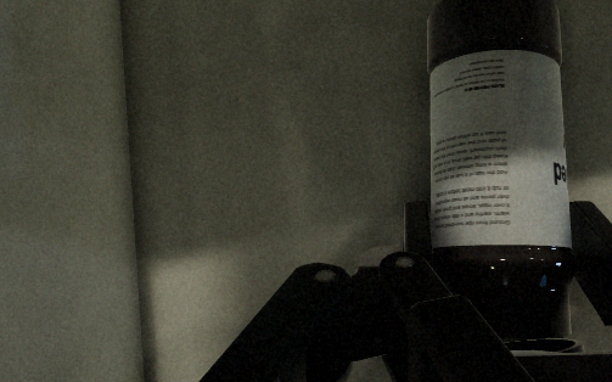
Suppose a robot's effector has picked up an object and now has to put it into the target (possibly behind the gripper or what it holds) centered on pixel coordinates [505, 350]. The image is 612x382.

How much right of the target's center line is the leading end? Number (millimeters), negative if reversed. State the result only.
0.4
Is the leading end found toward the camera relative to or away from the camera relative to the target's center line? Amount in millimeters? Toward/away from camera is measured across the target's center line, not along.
Can't tell exactly from this view: somewhere between 4.0 mm toward and 8.0 mm away. A closer look or another angle would help.
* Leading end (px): [503, 331]
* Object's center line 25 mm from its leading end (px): [499, 247]
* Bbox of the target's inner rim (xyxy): [437, 339, 575, 363]
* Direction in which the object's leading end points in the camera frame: [-0.01, 0.97, -0.23]
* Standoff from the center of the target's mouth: 5.2 mm
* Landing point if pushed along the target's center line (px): [506, 349]
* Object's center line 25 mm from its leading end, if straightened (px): [488, 248]
